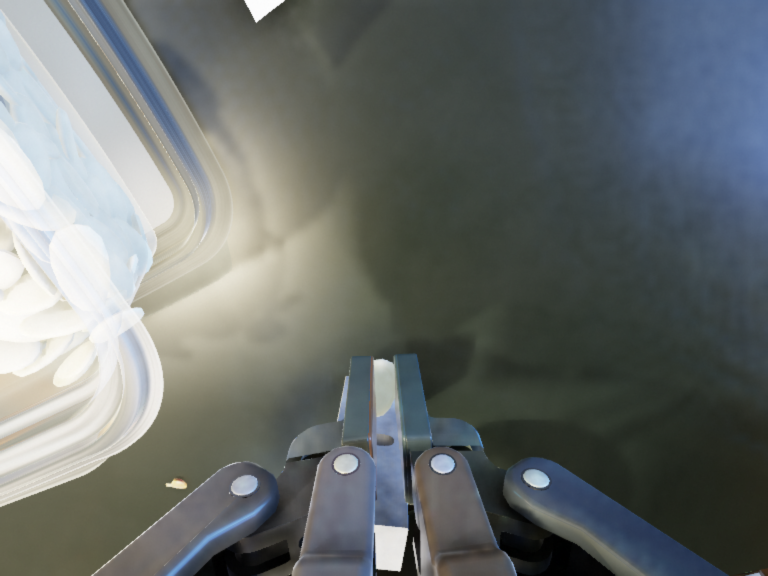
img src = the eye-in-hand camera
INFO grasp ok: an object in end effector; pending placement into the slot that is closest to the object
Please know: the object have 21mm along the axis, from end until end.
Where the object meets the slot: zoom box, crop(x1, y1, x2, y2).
crop(300, 320, 440, 460)
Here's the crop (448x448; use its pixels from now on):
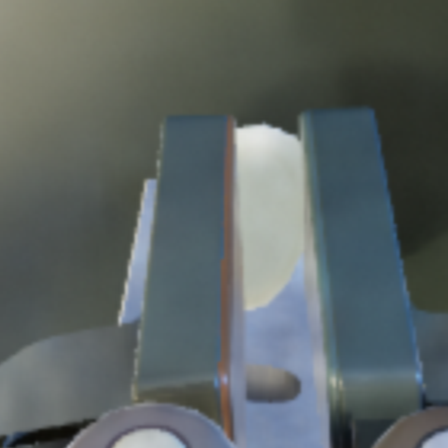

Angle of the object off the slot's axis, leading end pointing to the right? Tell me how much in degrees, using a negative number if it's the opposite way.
0

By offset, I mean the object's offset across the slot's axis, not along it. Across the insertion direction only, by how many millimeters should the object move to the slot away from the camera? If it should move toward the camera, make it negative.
-1 mm

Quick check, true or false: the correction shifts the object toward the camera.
True

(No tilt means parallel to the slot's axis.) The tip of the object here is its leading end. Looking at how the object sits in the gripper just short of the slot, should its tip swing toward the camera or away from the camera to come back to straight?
Its tip should swing 7° away from the camera.
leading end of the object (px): (241, 309)
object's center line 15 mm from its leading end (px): (257, 179)
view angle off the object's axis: 52°
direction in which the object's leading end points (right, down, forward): [-0.10, 0.93, 0.36]
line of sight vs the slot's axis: 43°
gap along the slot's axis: 9 mm
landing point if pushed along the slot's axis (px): (234, 374)
